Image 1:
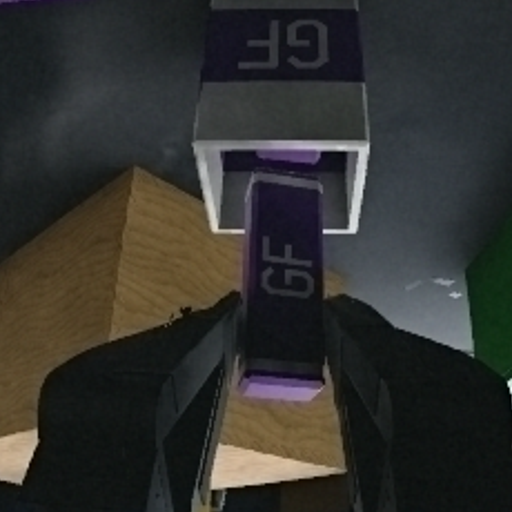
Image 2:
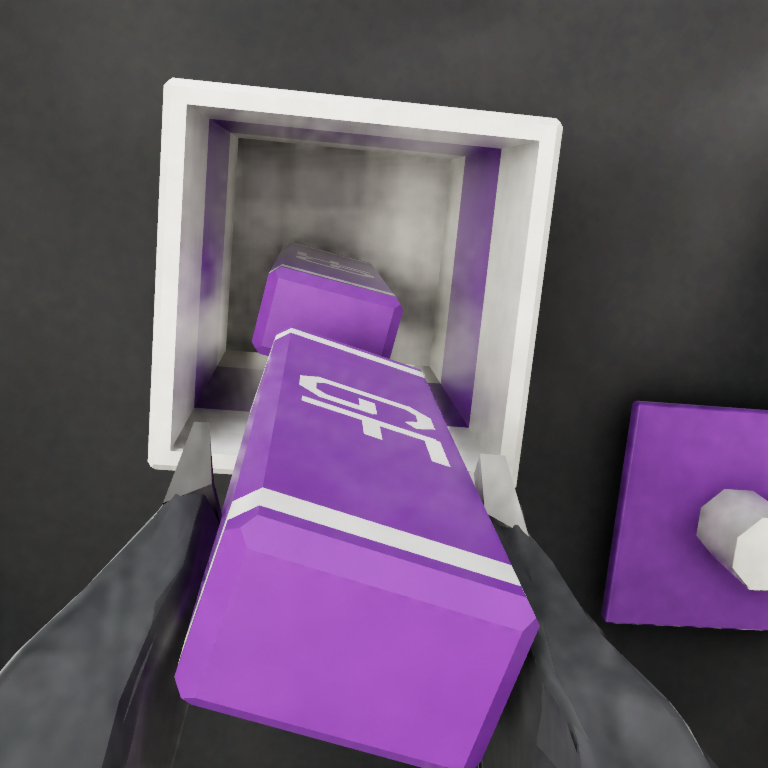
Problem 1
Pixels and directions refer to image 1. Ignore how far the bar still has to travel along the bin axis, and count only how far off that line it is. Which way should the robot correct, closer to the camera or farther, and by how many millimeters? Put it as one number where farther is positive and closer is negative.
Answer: +11.6 mm

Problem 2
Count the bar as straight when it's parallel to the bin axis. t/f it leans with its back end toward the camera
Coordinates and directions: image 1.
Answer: true

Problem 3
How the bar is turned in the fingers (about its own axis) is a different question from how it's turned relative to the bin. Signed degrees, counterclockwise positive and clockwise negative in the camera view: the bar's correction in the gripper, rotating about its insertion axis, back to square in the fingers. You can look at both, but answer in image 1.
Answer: 14°

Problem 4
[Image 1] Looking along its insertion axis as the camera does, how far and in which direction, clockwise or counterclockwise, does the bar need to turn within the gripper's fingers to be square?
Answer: It needs to turn 14° counterclockwise in the fingers.
